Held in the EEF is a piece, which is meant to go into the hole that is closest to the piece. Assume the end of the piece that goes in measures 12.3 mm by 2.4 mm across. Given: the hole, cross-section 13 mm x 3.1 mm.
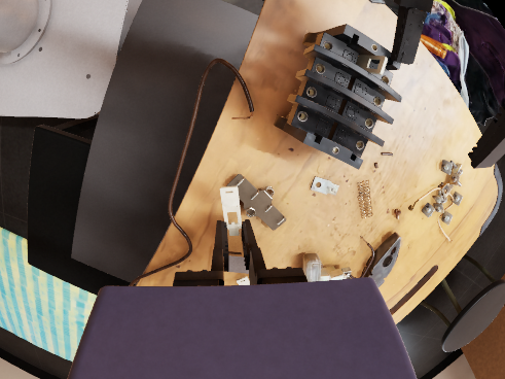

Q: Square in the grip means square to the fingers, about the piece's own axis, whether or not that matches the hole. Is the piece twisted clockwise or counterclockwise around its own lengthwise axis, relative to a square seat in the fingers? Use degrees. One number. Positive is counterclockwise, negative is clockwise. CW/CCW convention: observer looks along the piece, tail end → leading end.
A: -8
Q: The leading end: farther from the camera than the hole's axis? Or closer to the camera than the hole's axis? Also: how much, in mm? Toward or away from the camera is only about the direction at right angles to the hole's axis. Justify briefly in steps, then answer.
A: Leading end at [234, 234], hole at [233, 252]
Gap along the axis ≈ 12.7 mm
Pushed straight in, it lands at [232, 248]
Its miss has a component of 3.9 px farther from the camera
Scale that way ≈ 0.74 px/mm
Offset = 3.9 / 0.74 = 5.3 mm
=> farther, 5.3 mm
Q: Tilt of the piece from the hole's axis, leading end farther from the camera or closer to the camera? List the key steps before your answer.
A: Leading end at [234, 234]
30 mm back along its center line: [230, 199]
If it were straight, that would be at [240, 198]
The difference has a component of 0.9 px closer to the camera
At about 0.56 px/mm, that's 0.9 / 0.56 = 1.6 mm
Its tail end leans asin(1.6 / 30) = 3° that way, so its leading end points farther from the camera
=> farther
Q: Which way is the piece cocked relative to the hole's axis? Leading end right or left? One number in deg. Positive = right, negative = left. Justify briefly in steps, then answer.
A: Leading end at [234, 234]
30 mm back along its center line: [230, 199]
If it were straight, that would be at [240, 198]
The difference has a component of 9.8 px left
At about 1.43 px/mm, that's 9.8 / 1.43 = 6.9 mm
Its tail end leans asin(6.9 / 30) = 13° that way, so its leading end points right
=> +13
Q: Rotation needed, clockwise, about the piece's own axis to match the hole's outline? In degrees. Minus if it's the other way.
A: -7
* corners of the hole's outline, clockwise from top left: [224, 250], [241, 252], [241, 254], [224, 253]
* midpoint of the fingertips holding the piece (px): [233, 229]
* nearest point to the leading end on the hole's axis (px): [235, 238]
